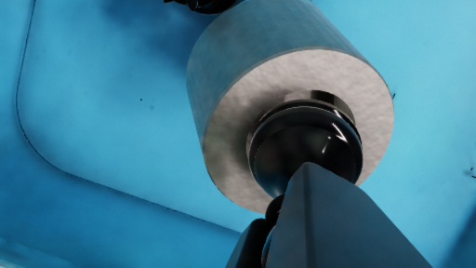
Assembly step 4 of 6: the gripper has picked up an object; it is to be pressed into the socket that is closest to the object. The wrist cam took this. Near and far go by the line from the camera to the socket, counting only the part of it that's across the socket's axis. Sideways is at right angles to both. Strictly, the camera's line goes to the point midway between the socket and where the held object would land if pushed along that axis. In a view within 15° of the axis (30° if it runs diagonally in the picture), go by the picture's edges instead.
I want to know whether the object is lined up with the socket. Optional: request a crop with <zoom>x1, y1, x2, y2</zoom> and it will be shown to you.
<zoom>190, 20, 380, 210</zoom>
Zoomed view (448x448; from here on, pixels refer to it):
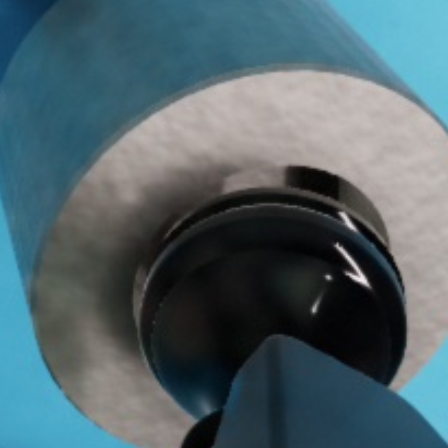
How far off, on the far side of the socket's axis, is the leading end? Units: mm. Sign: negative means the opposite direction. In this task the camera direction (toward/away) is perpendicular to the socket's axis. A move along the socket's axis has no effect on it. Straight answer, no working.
-1.5
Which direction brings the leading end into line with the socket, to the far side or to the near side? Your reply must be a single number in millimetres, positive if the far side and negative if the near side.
1.5
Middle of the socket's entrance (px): (263, 284)
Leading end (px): (273, 292)
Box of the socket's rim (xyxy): [133, 164, 390, 391]
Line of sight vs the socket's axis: 38 degrees
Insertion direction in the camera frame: [-0.20, -0.53, 0.83]
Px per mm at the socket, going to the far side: 9.9
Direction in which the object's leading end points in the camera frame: [0.14, -0.54, 0.83]
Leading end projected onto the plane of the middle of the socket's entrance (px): (259, 268)
